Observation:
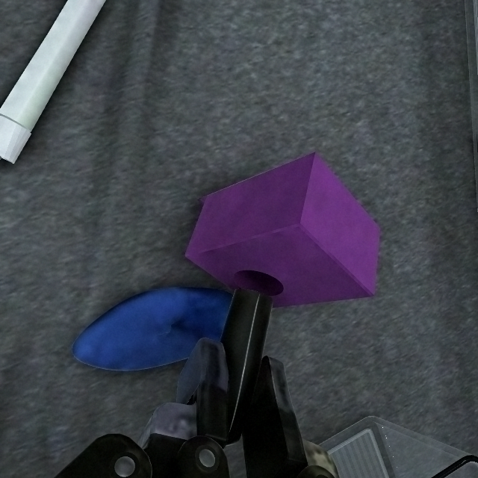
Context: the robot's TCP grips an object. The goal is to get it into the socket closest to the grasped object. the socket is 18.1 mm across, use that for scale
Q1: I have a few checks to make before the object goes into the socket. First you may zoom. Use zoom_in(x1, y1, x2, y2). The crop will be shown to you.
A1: zoom_in(160, 240, 340, 420)
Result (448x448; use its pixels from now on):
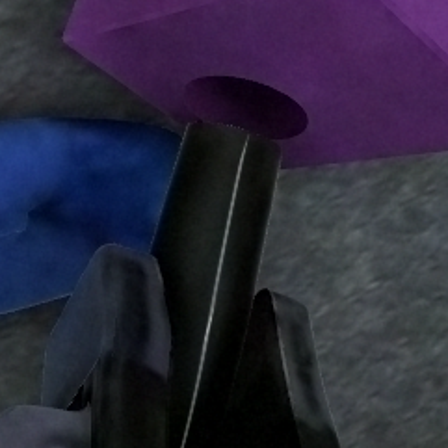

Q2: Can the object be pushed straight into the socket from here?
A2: Not yet. Tilt the object's tail end 13° towards the camera, pivoting on its leading end. Move the object 6 mm towards the camera. Then guide it straight in.

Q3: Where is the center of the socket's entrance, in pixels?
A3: (244, 109)

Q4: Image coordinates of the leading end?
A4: (235, 136)

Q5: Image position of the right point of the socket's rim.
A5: (307, 126)

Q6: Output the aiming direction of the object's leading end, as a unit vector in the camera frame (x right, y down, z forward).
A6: [0.25, -0.91, 0.31]

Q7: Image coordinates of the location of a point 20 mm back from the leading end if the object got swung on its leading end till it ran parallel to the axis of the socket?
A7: (200, 270)

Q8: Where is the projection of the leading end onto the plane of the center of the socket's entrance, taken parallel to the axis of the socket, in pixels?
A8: (237, 127)

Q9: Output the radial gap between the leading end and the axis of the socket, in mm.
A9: 6
